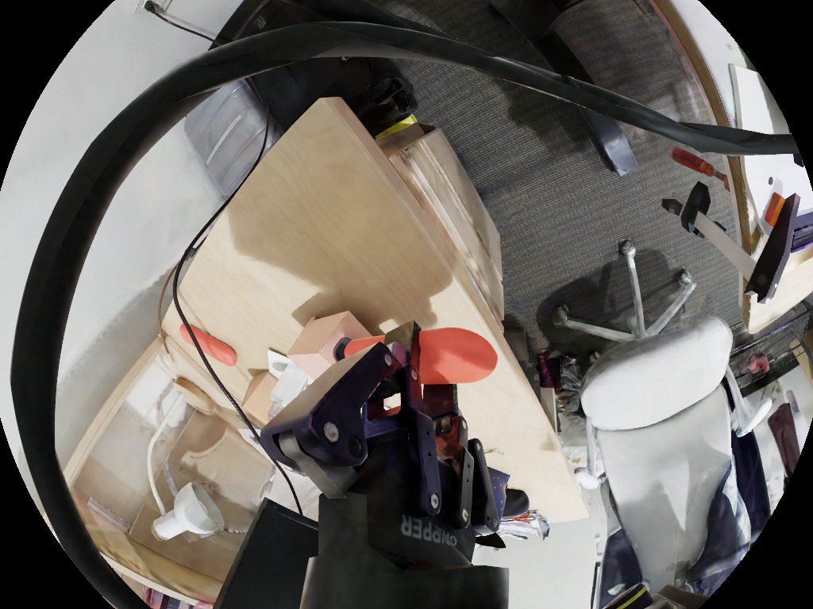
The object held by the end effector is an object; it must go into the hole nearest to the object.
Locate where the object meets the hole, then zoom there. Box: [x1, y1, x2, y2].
[270, 210, 550, 490]
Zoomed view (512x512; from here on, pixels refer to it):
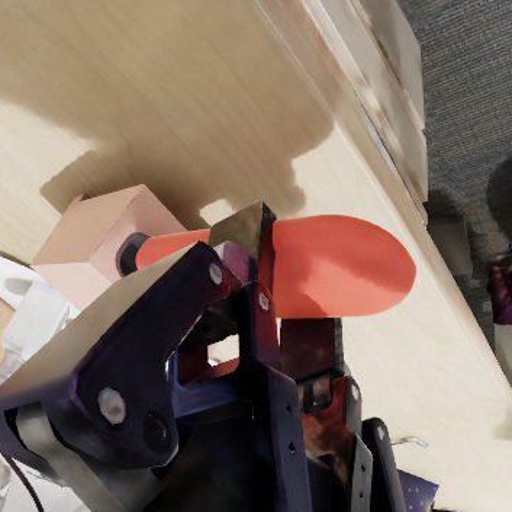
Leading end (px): (173, 277)
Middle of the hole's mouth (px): (159, 279)
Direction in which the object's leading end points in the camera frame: [-0.70, 0.17, 0.69]
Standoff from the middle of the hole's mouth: 13 mm
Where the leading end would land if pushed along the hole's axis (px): (155, 278)
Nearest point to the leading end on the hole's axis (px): (176, 279)

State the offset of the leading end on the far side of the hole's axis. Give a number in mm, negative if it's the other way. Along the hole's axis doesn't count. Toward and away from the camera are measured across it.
-2

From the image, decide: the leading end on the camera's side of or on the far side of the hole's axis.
Camera's side

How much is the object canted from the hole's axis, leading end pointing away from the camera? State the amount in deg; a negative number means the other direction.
0

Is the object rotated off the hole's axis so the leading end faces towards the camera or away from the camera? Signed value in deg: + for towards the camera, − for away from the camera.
0
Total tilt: 1 degree
